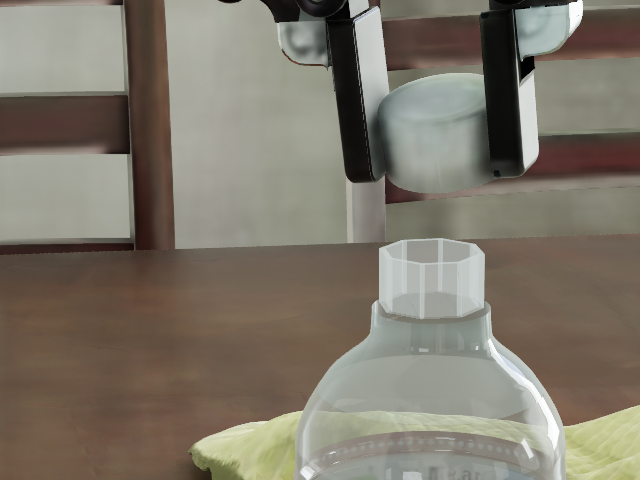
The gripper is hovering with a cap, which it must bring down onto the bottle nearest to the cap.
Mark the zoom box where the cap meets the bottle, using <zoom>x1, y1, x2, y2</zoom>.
<zoom>290, 20, 570, 300</zoom>
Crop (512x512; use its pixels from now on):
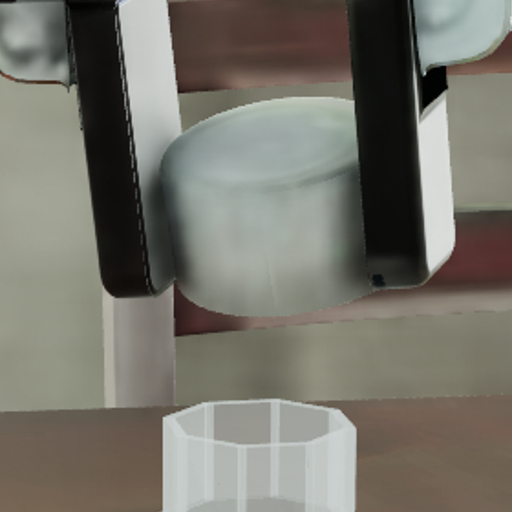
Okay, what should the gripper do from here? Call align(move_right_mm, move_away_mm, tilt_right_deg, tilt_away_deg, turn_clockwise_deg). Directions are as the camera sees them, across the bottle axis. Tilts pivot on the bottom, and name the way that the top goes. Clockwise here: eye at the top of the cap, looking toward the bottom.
align(-4.4, 2.7, 9, 12, 0)
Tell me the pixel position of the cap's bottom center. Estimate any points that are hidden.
(295, 263)
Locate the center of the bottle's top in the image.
(259, 422)
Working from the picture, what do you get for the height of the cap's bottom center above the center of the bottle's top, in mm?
21 mm
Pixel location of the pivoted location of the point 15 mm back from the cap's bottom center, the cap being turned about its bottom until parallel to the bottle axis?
(296, 145)
